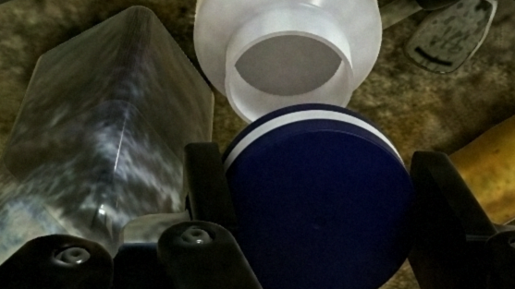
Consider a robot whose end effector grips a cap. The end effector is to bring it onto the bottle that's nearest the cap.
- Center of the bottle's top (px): [288, 84]
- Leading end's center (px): [308, 193]
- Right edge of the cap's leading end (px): [405, 184]
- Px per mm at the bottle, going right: 4.1
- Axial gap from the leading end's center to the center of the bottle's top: 0.0400 m
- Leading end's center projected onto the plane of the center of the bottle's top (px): [300, 82]
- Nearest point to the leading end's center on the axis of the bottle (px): [294, 196]
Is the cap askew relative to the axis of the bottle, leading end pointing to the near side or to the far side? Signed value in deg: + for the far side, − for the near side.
17
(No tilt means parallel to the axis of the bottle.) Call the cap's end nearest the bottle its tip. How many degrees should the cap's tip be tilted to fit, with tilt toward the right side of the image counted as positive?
7°
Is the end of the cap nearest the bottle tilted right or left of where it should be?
left
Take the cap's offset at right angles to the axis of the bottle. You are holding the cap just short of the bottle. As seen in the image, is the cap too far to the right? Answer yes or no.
Yes
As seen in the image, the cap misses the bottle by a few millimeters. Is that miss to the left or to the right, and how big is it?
To the right, 2.9 mm
